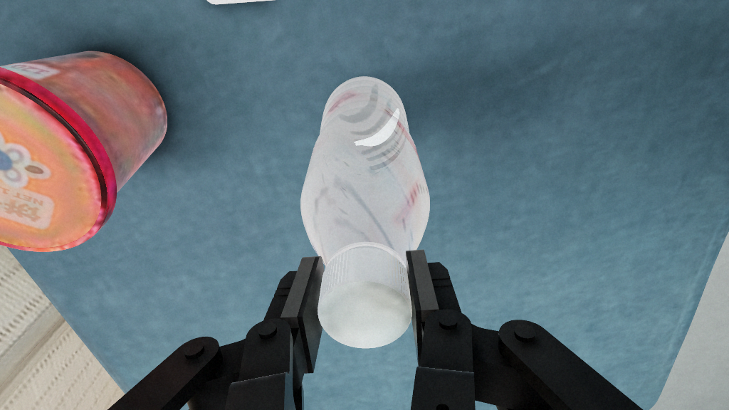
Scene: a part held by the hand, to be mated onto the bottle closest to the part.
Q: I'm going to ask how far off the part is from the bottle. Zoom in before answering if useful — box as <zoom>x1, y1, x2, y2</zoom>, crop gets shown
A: <zoom>290, 170, 460, 340</zoom>
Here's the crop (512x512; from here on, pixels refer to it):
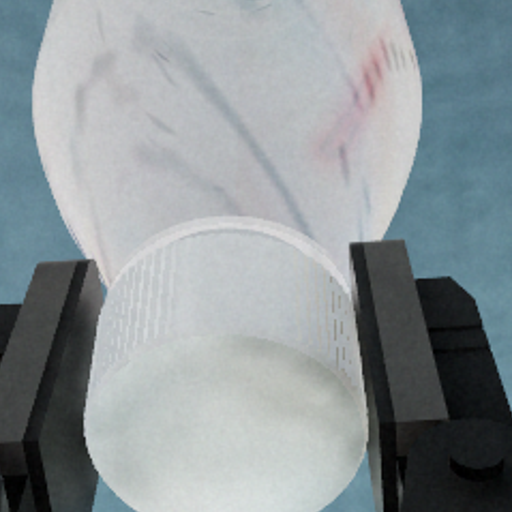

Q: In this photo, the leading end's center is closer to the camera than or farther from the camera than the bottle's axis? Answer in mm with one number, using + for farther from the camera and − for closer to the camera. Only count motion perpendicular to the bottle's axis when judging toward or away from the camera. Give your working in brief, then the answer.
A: Leading end at [228, 338], bottle at [229, 326]
Gap along the axis ≈ 2.0 mm
Pushed straight on, it lands at [228, 327]
Its miss has a component of 1.1 px farther from the camera
Scale that way ≈ 5.94 px/mm
Offset = 1.1 / 5.94 = 0.2 mm
Answer: 0.2

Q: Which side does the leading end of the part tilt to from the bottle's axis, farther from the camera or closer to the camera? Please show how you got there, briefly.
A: If it were straight, the part would be seen about 43° from end-on
It's seen about 41° from end-on
Its back end leans 43 - 41 = 2° closer to the camera, so its leading end points farther from the camera
Answer: farther

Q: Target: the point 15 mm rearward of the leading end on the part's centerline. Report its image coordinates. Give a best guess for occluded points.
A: [226, 425]

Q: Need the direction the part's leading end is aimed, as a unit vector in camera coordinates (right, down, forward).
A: [0.02, -0.49, 0.87]
